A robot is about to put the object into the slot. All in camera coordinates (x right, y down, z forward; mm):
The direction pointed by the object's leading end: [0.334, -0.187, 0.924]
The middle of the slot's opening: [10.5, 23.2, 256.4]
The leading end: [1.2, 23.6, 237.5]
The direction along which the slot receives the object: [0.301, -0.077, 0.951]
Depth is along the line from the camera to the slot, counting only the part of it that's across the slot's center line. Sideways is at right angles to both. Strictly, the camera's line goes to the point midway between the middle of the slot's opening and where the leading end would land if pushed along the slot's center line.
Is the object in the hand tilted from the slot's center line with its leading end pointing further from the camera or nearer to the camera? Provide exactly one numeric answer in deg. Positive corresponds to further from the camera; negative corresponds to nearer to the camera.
-5.3

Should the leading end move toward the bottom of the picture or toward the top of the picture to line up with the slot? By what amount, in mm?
down, 3 mm

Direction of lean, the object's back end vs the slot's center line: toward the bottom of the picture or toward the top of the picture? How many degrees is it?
down, 4.3°

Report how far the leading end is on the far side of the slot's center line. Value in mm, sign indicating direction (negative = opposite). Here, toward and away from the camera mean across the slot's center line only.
2
